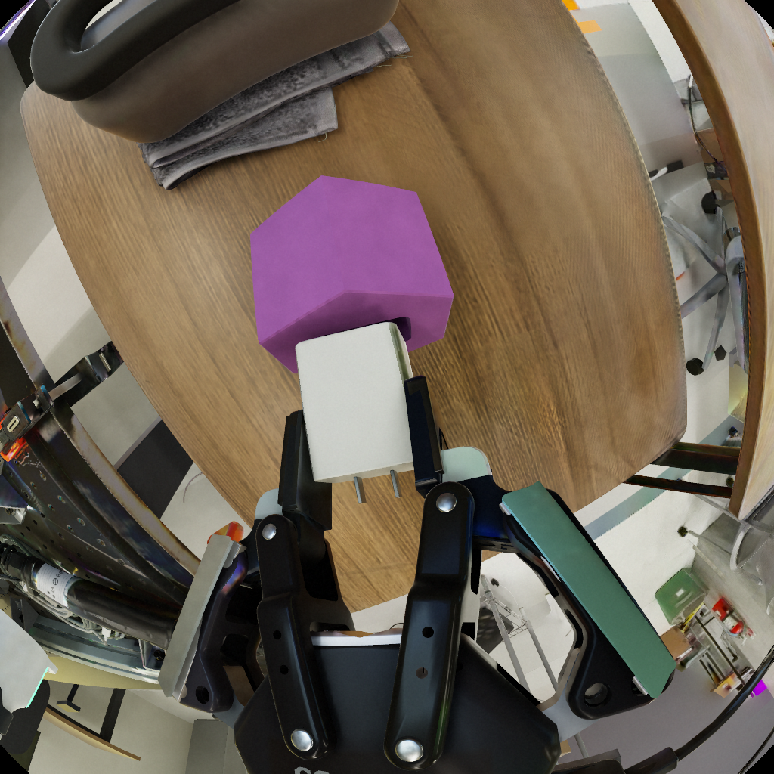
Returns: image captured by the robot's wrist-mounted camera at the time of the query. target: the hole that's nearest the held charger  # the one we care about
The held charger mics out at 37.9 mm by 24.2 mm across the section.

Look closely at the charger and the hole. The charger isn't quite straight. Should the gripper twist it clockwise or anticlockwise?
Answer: clockwise
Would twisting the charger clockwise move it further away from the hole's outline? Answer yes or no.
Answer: No
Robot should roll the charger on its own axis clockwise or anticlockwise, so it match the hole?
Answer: clockwise
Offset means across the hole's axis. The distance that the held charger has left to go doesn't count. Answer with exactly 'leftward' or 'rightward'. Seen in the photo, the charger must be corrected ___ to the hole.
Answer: rightward
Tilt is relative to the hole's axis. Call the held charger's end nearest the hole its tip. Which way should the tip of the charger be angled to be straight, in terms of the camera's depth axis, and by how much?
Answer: Toward the camera, 6°
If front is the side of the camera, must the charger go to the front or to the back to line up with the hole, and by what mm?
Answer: To the back, 17.8 mm.
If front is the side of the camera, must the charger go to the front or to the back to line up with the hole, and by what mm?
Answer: To the back, 17.8 mm.
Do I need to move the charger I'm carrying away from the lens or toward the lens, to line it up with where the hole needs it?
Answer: I need to move it away from the lens.
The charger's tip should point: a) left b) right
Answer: a
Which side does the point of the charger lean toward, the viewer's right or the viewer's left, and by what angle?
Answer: The viewer's right, 2°
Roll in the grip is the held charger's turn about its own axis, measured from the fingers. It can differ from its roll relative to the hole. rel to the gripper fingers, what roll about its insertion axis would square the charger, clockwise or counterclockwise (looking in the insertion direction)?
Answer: counterclockwise
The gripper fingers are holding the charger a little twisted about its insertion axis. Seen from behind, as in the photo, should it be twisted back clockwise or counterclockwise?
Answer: Counterclockwise
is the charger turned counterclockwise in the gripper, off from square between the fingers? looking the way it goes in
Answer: no
